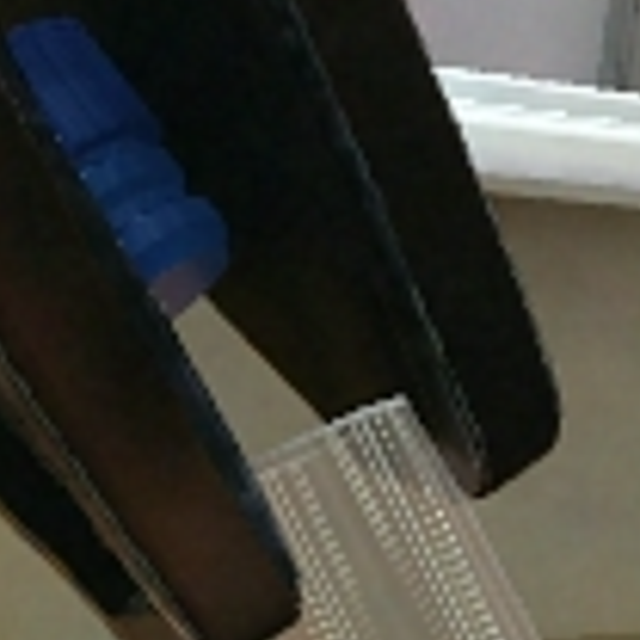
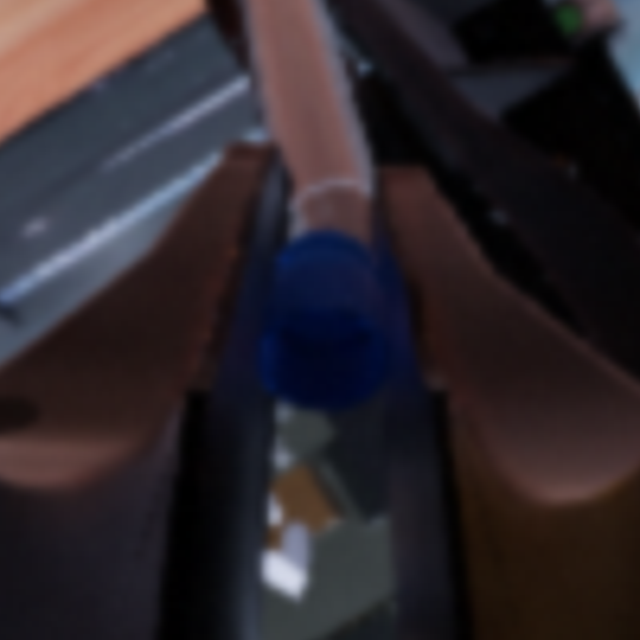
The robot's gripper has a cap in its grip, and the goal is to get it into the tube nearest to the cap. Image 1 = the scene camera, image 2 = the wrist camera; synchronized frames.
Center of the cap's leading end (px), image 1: [165, 300]
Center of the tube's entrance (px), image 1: [308, 444]
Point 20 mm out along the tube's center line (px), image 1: [147, 121]
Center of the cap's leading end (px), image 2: [326, 266]
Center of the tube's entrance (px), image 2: [335, 224]
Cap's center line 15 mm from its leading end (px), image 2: [324, 350]
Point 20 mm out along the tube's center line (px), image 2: [365, 348]
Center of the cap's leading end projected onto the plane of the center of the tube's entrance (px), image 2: [312, 203]
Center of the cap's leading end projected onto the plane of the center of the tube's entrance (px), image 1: [248, 475]
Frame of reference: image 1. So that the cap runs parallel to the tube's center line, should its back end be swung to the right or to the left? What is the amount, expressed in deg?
Right, 12.1°
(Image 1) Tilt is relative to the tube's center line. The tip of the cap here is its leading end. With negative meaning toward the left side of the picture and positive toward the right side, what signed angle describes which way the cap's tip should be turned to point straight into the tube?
-12.1°
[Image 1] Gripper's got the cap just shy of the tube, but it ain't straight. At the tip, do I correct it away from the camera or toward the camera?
Away
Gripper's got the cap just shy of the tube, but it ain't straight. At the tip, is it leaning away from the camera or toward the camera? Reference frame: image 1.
Toward
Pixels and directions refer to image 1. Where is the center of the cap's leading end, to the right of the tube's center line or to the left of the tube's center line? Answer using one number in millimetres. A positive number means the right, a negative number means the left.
-4
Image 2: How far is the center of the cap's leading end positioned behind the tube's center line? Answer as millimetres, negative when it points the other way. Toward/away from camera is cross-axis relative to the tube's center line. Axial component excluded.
-4
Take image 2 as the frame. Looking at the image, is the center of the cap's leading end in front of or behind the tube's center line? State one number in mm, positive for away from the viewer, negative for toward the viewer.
-4
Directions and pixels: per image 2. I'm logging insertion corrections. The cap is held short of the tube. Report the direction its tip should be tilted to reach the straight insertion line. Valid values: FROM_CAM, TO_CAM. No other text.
TO_CAM
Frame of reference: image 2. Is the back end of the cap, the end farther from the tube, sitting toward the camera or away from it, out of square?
Toward the camera
